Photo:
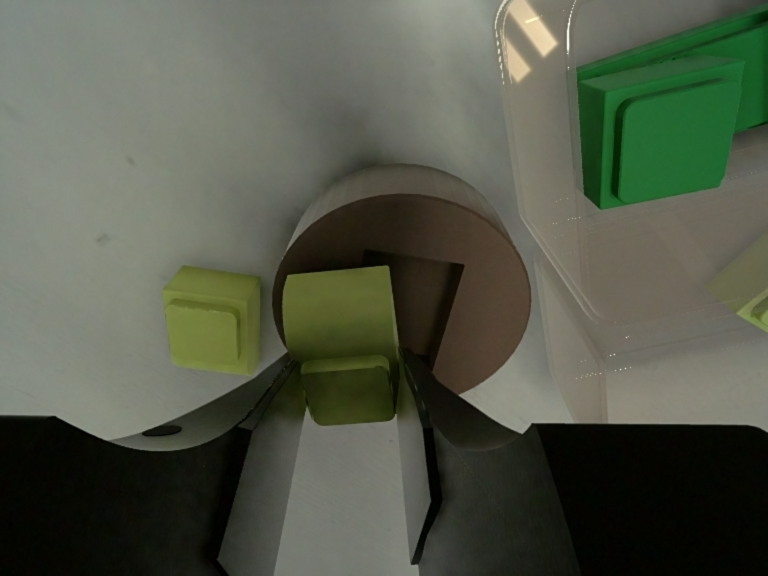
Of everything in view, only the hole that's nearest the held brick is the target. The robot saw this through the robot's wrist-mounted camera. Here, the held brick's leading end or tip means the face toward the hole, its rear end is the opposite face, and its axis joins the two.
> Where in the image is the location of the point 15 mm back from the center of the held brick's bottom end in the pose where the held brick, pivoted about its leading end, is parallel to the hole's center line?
(345, 356)
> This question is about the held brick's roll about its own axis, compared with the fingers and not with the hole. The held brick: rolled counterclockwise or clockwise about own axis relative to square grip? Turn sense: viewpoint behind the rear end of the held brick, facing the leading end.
Counterclockwise
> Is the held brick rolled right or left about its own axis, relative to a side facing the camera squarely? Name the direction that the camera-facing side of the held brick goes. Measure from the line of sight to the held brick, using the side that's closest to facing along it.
Left
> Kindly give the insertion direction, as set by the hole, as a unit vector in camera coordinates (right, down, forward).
[0.02, -0.53, 0.85]
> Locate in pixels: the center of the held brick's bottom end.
(349, 327)
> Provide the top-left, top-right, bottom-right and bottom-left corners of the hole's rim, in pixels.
(363, 248), (465, 264), (431, 375), (345, 363)
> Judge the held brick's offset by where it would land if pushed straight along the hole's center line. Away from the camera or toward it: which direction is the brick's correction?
Toward the camera.
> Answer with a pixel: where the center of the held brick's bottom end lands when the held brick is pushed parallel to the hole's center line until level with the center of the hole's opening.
(350, 320)
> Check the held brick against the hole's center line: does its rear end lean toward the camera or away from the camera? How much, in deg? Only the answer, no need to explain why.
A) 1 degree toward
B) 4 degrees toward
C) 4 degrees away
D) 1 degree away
C
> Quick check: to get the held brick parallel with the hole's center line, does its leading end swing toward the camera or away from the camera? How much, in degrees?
4 degrees away
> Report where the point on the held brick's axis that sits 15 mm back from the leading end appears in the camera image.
(347, 359)
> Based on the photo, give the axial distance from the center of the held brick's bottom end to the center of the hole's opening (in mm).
3.7
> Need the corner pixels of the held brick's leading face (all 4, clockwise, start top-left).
(286, 274), (388, 264), (402, 371), (318, 378)
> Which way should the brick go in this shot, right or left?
It should go right.
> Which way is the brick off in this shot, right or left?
It's off to the left.
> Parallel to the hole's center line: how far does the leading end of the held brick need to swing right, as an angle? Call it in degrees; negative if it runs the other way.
1
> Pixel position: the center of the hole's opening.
(400, 317)
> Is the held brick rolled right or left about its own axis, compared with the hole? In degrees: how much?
16 degrees left
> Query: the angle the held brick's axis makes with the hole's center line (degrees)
5
